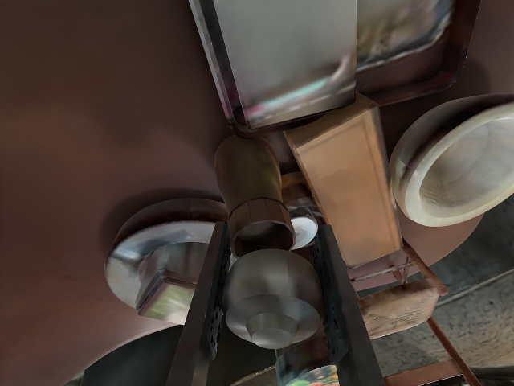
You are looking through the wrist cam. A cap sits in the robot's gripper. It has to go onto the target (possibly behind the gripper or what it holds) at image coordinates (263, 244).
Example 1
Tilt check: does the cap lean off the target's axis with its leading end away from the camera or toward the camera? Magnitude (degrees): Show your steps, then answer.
If it were straight, the cap would be seen about 57° from end-on
It's seen about 53° from end-on
Its back end leans 57 - 53 = 4° toward the camera, so its leading end points away from the camera
=> away, 4°
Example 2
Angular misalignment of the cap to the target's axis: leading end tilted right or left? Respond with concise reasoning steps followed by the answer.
Leading end at [272, 279]
20 mm back along its center line: [272, 322]
If it were straight, that would be at [281, 323]
The difference has a component of 9.2 px left
At about 2.52 px/mm, that's 9.2 / 2.52 = 3.7 mm
Its back end leans asin(3.7 / 20) = 11° that way, so its leading end points right
=> right
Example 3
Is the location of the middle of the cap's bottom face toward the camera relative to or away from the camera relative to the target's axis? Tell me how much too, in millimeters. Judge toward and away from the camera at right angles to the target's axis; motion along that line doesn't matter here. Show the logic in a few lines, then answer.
Leading end at [272, 279], target at [263, 244]
Gap along the axis ≈ 24.1 mm
Pushed straight on, it lands at [263, 240]
Its miss has a component of 3.5 px toward the camera
Scale that way ≈ 1.23 px/mm
Offset = 3.5 / 1.23 = 2.8 mm
=> toward, 2.8 mm
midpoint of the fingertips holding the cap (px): [272, 239]
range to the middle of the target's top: 13.7 cm
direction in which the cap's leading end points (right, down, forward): [0.05, -0.55, 0.83]
